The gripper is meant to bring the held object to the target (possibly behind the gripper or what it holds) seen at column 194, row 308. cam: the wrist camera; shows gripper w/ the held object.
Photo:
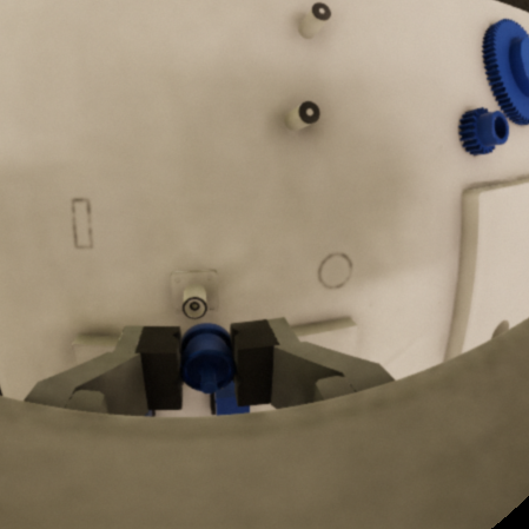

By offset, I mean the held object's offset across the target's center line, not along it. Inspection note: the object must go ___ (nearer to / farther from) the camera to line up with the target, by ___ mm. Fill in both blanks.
Nearer to, 3.1 mm

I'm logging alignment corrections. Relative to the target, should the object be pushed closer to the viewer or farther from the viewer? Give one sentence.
It should be pushed closer to the viewer.

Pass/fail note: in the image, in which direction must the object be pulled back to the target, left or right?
Left

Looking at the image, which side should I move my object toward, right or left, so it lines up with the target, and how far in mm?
Left, 3.2 mm
